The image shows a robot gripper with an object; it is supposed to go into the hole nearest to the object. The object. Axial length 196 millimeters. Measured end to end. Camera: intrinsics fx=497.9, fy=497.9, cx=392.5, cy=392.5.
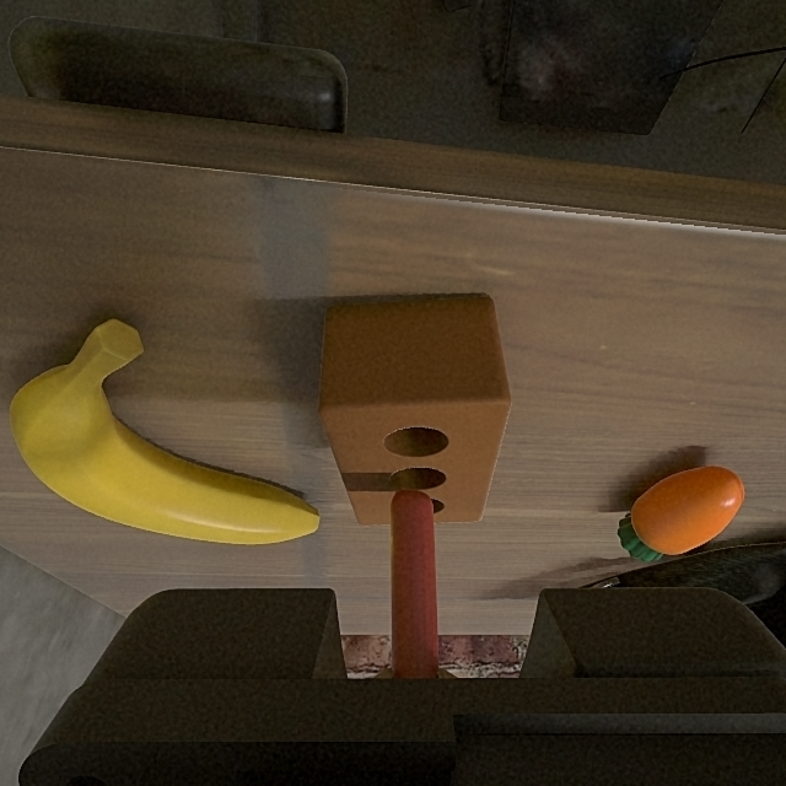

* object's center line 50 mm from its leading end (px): (402, 648)
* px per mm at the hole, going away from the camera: 1.2
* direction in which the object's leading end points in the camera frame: [0.08, -0.79, 0.61]
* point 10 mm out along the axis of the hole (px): (418, 506)
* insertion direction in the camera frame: [-0.02, -0.83, 0.56]
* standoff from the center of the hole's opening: 4 mm
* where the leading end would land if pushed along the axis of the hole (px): (410, 481)
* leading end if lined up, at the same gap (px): (418, 490)

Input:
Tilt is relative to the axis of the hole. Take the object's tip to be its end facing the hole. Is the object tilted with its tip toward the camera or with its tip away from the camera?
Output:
It's tilted 4° with its tip away from the camera.

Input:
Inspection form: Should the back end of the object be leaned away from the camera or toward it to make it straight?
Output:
The back end should be leaned 4° away from the camera.

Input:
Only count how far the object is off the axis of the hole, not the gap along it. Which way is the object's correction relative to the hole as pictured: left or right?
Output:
Right

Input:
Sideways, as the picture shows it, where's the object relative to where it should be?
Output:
Too far left

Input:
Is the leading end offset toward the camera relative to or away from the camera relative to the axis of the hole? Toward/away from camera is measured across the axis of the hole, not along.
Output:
away

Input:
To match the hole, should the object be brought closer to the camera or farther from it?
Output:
Closer
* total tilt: 6°
